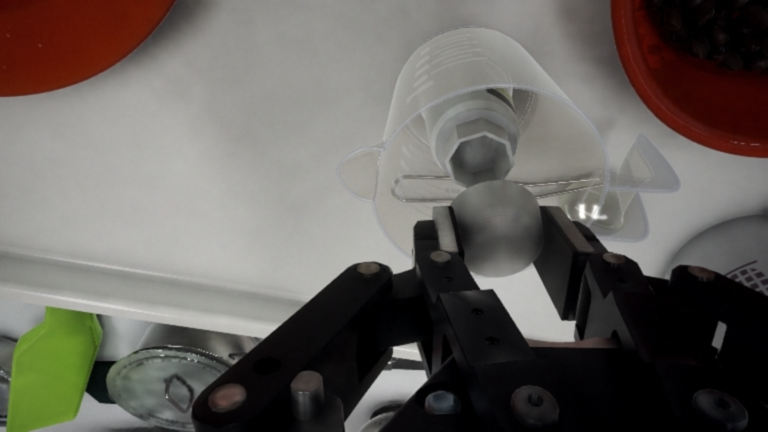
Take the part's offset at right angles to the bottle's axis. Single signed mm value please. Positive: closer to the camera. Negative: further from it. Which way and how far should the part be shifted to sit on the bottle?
6.8
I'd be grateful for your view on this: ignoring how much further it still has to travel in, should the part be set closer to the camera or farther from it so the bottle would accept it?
closer
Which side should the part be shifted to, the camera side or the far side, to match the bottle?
The camera side, 6.8 mm.
